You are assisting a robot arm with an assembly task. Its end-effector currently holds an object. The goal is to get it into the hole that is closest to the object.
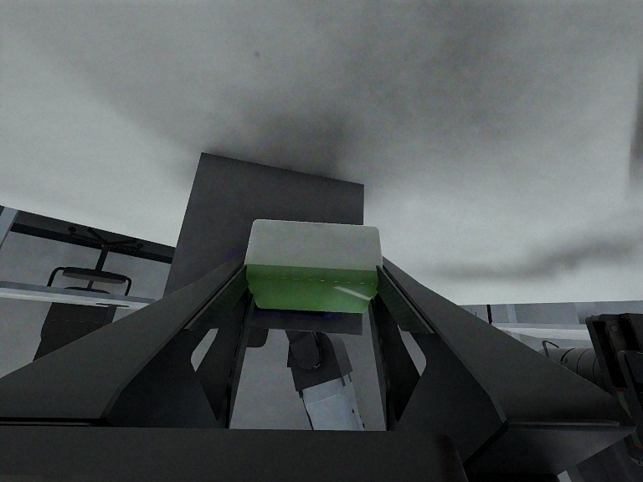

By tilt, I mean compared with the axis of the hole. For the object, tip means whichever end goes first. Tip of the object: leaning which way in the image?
Right
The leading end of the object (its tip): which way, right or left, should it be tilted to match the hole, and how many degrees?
Left, 10°
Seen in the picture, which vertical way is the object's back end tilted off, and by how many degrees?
Up, 14°
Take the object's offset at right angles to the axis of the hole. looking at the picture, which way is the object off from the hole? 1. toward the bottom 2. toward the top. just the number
1
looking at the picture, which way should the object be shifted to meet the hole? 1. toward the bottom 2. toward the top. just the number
2
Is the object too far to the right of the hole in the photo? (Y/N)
Y
